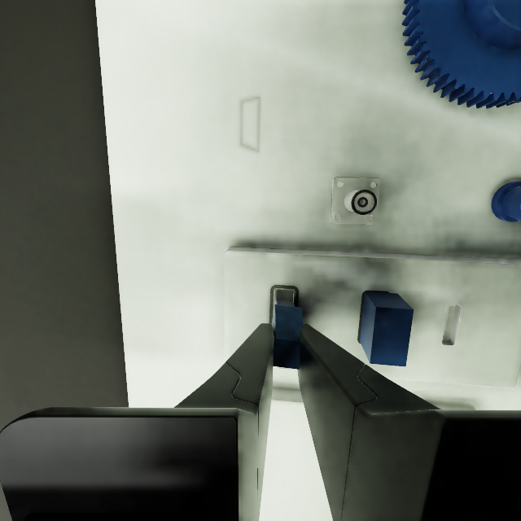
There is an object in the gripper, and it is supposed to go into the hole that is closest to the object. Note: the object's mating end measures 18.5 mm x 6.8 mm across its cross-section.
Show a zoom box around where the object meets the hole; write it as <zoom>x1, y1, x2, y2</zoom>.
<zoom>230, 250, 360, 380</zoom>
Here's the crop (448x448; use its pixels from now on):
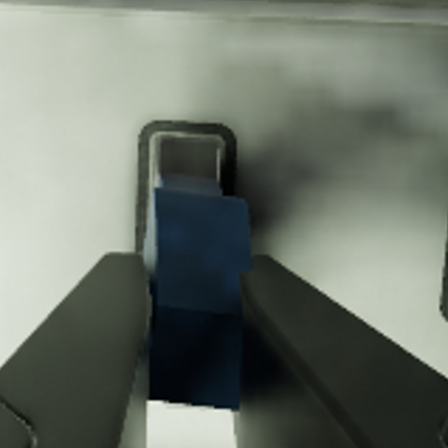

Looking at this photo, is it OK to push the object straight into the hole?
No. Tilt the object's back end 6.8 degrees left, pivoting on its leading end. Turn it 6.6 degrees counterclockwise, as seen from its back end. Move the object 0.5 mm right and 3.8 mm toward the camera. Then slide it straight in.

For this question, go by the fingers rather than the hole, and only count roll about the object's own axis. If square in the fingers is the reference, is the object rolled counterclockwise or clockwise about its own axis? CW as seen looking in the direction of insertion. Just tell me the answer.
Clockwise

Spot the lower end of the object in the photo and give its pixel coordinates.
[176, 249]

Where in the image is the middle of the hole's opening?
[184, 216]

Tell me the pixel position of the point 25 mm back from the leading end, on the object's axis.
[197, 356]

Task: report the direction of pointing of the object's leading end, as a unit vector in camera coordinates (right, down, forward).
[-0.01, -0.20, 0.98]

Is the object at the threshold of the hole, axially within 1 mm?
Yes

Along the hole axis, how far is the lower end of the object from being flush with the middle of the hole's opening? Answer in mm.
1.0 mm

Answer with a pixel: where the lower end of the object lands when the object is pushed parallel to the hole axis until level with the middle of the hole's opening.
[176, 245]

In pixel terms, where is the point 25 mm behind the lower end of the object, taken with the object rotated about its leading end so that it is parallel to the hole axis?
[165, 359]

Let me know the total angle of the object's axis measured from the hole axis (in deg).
7.0 degrees
